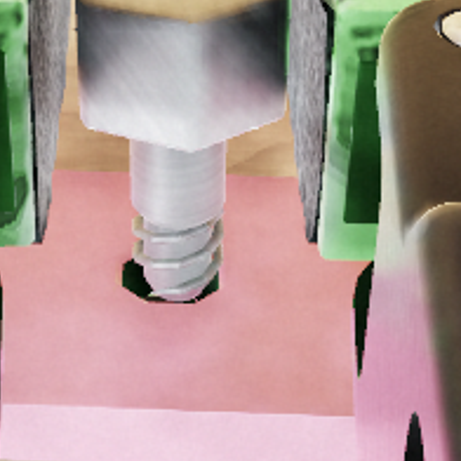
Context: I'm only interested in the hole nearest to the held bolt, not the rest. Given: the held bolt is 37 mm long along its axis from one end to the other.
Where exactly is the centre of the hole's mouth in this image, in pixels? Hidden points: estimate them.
[170, 270]
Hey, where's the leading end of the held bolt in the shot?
[177, 287]
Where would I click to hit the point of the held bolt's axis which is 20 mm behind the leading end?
[178, 125]
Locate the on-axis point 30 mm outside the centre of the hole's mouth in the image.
[176, 32]
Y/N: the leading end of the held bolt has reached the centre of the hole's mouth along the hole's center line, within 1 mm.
No
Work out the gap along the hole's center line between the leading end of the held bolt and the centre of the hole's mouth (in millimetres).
4.3
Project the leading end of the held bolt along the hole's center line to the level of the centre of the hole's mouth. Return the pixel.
[176, 321]
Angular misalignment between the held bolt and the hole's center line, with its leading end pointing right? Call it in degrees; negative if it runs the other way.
1
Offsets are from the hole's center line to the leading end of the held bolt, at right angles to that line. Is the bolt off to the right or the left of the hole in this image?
The right
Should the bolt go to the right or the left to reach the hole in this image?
The left
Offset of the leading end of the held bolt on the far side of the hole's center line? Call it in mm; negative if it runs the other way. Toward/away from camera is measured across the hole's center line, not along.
-9.9
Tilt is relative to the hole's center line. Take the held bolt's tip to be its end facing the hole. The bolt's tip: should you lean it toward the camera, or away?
toward
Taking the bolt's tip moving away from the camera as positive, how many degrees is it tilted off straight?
3°
